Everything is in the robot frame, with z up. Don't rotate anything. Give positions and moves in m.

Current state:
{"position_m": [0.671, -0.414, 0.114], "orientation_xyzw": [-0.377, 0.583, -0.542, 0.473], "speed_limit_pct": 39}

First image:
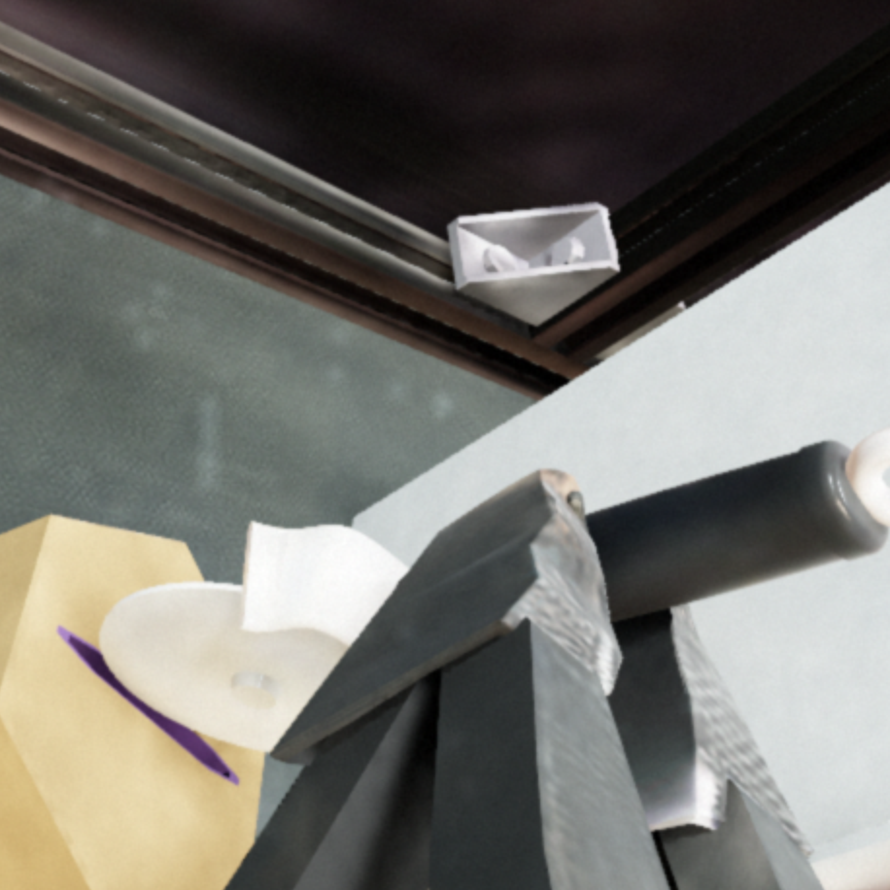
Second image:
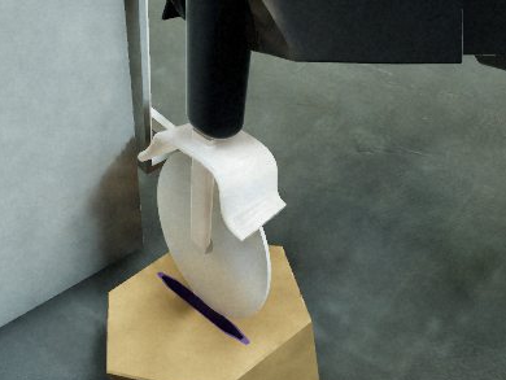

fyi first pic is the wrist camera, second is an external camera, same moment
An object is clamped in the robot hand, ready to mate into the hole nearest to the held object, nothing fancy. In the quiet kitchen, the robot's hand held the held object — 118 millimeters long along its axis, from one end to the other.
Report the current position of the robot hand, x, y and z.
[0.671, -0.414, 0.114]
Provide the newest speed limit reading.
39%
